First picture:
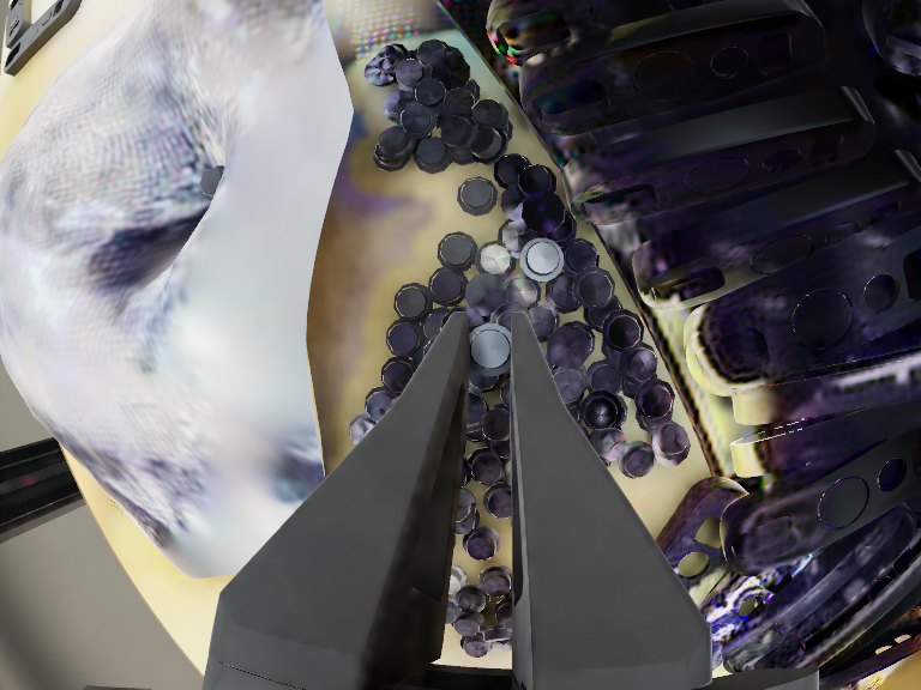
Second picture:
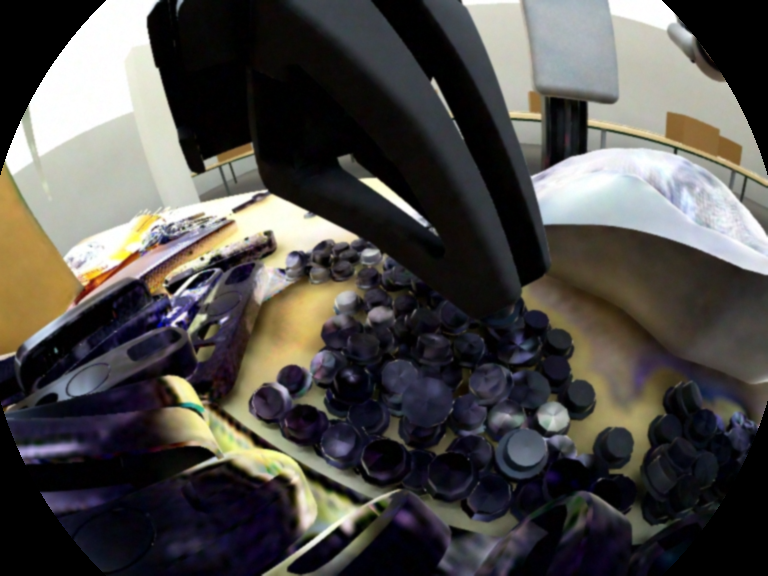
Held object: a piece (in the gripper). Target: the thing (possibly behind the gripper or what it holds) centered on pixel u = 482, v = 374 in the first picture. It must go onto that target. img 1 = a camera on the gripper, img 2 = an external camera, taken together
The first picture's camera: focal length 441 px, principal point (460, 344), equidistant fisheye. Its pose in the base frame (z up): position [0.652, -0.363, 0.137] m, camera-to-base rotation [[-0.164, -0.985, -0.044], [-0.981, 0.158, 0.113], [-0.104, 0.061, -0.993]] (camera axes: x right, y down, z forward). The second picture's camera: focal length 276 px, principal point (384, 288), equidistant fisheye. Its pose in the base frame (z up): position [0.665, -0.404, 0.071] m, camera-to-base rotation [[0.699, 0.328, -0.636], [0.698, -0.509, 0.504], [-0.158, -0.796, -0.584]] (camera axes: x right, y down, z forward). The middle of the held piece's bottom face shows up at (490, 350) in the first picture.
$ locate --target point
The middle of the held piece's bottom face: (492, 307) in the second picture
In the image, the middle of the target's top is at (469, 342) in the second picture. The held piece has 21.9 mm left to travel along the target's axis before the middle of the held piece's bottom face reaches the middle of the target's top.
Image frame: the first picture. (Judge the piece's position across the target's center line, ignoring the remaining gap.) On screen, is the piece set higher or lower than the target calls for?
higher
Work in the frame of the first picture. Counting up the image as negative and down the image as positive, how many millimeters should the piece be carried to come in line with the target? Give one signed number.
+8.8 mm
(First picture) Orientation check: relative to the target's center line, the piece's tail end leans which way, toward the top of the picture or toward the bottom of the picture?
Up
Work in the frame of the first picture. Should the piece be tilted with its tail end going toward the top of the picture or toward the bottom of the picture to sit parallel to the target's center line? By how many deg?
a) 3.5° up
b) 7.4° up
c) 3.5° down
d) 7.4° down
d
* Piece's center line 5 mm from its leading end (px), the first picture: (490, 349)
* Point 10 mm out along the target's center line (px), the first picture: (480, 378)
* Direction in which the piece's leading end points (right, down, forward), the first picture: [0.10, 0.07, 0.99]
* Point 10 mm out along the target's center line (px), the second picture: (471, 319)
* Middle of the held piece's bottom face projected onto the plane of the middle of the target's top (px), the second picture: (484, 363)
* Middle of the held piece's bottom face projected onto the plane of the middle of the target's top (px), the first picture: (493, 344)
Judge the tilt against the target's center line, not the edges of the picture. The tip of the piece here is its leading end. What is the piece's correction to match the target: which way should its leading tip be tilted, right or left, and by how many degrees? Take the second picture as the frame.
Right, 6.0 degrees
